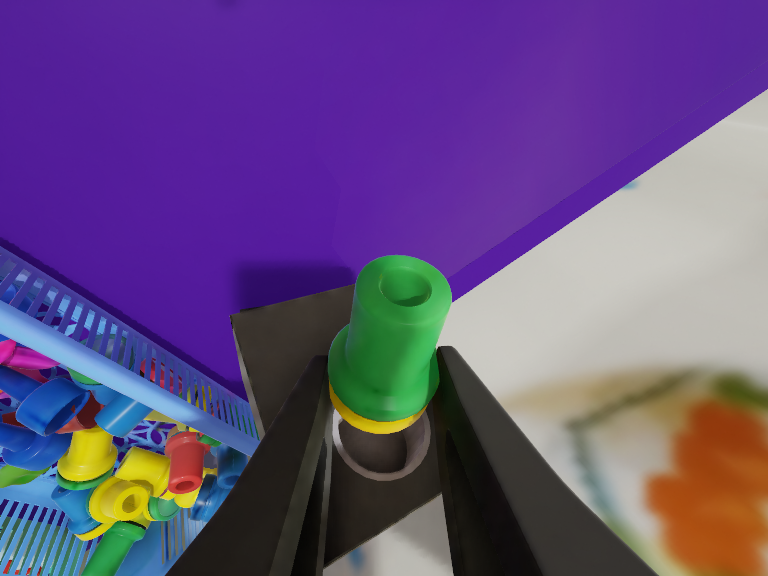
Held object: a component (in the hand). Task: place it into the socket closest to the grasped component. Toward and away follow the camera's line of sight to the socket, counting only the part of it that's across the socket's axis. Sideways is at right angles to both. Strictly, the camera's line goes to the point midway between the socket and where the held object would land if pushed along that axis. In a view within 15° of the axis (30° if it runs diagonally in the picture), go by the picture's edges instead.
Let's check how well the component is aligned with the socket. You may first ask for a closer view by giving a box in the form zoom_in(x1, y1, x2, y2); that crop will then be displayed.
zoom_in(230, 280, 510, 560)
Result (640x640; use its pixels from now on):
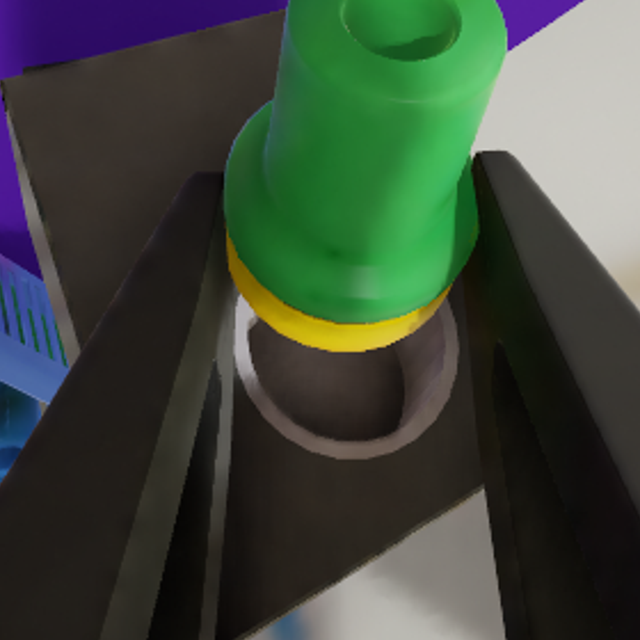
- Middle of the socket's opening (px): (348, 331)
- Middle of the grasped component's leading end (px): (341, 235)
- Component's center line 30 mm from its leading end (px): (396, 25)
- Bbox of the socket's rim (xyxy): [247, 237, 444, 441]
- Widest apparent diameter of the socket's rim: 209 px
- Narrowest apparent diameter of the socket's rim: 193 px
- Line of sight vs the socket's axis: 23°
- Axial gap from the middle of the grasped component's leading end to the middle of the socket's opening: 0.0218 m
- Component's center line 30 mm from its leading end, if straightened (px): (427, 38)
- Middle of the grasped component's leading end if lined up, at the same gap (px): (394, 249)

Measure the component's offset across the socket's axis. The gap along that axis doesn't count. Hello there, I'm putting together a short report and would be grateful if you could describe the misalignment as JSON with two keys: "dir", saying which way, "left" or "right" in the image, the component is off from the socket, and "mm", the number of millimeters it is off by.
{"dir": "left", "mm": 5.1}

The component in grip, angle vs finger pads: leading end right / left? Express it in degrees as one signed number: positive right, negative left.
-7
